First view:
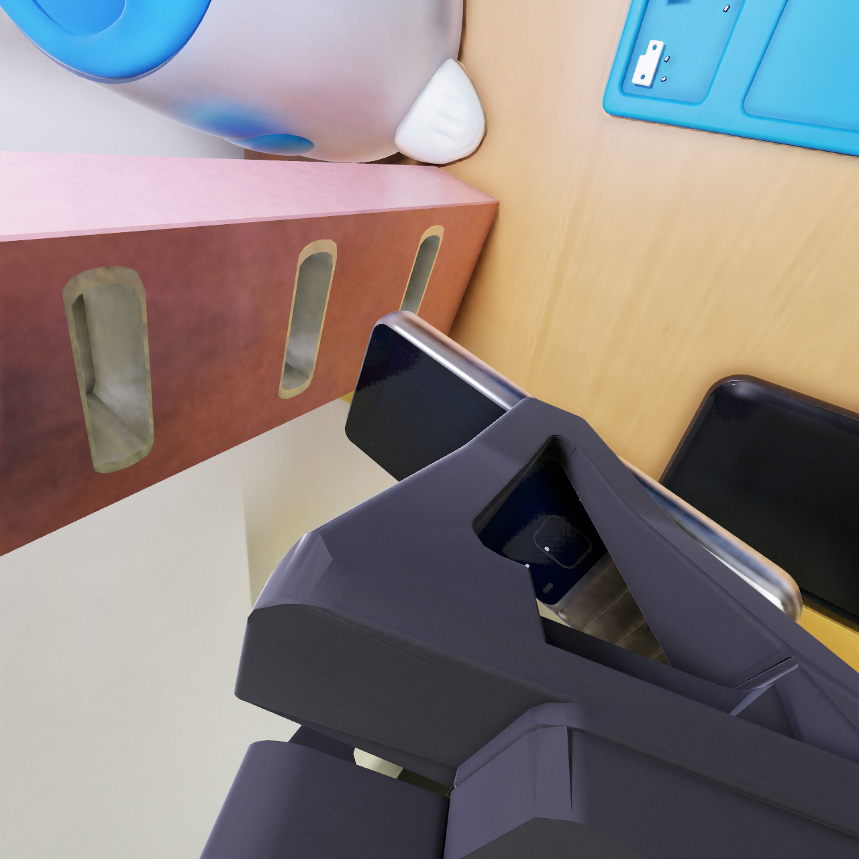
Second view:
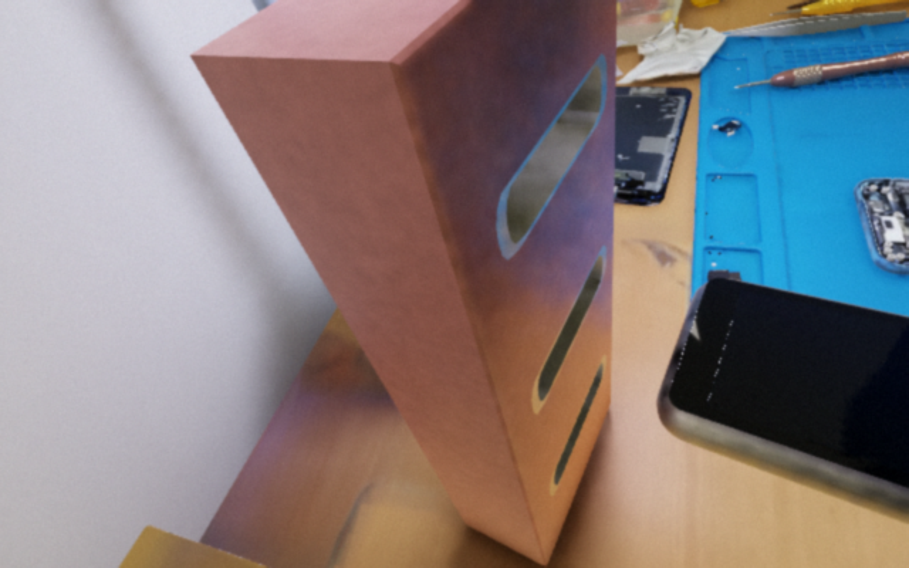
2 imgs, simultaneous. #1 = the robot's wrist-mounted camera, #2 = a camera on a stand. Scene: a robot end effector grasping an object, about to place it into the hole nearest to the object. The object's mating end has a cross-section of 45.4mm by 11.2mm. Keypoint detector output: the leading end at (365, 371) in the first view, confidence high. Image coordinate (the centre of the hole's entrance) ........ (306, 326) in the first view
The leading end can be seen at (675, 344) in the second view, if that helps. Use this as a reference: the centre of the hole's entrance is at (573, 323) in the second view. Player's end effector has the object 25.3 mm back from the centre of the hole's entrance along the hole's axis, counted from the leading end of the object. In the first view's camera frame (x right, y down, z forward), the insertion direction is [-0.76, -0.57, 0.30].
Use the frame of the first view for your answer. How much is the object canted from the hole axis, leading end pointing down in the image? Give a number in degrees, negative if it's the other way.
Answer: -1
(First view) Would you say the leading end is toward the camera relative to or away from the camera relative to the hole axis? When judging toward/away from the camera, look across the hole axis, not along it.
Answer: Toward
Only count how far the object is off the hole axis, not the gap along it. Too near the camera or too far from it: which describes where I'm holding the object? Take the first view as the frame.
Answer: Too near the camera.
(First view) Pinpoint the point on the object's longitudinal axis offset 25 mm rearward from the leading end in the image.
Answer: (432, 423)
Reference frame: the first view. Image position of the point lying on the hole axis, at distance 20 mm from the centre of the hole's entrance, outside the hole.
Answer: (354, 362)
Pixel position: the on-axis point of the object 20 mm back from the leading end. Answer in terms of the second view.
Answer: (770, 371)
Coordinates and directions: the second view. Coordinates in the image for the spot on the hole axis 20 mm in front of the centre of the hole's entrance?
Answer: (650, 345)
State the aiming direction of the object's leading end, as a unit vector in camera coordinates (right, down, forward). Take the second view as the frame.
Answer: [-0.84, -0.24, 0.49]
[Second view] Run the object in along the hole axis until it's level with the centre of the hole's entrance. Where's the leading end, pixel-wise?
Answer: (574, 317)
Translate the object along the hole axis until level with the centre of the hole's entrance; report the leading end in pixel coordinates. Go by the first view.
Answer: (302, 324)
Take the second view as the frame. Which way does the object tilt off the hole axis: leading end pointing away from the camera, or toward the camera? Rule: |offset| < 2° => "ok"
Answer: ok
